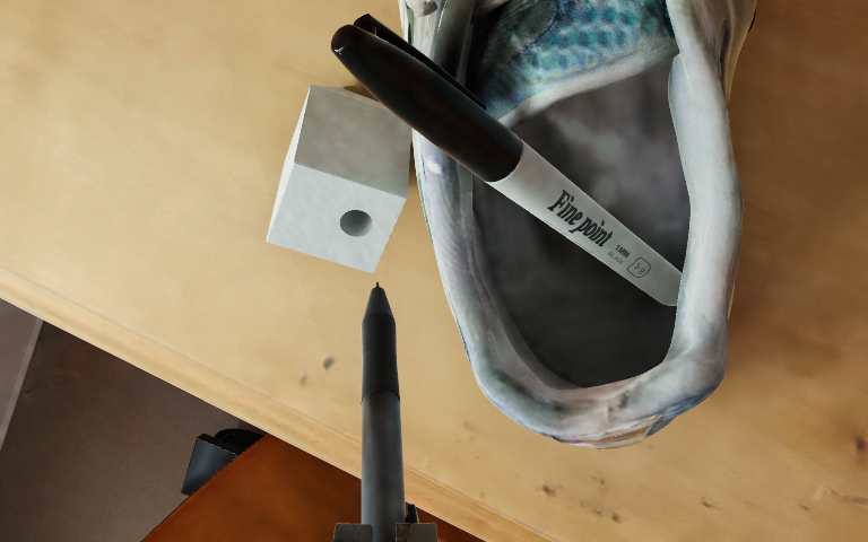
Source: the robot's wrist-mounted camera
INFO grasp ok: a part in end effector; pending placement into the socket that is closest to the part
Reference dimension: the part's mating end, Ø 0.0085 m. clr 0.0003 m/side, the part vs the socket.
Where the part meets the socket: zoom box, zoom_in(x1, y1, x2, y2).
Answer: zoom_in(240, 170, 460, 390)
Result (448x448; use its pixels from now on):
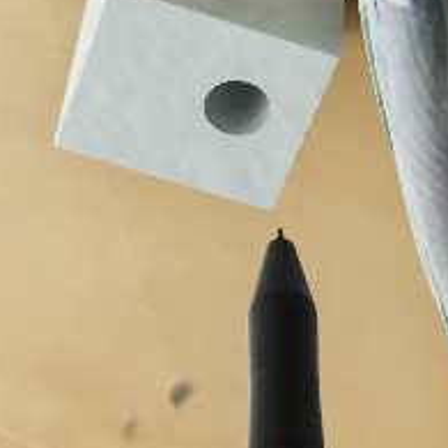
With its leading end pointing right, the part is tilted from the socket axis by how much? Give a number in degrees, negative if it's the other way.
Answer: -4
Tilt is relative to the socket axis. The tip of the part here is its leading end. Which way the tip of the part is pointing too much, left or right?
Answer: It points too much to the left.
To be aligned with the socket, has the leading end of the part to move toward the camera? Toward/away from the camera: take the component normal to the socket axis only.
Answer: yes
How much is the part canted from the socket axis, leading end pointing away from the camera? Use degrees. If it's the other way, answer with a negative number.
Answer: 6
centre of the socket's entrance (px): [237, 108]
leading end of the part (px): [279, 229]
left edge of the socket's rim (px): [203, 104]
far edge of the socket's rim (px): [234, 135]
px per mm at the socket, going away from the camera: 6.0
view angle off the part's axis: 34 deg
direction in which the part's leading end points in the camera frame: [-0.08, -0.54, 0.84]
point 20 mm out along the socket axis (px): [226, 200]
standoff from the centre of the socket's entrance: 12.5 mm
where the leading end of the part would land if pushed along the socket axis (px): [284, 171]
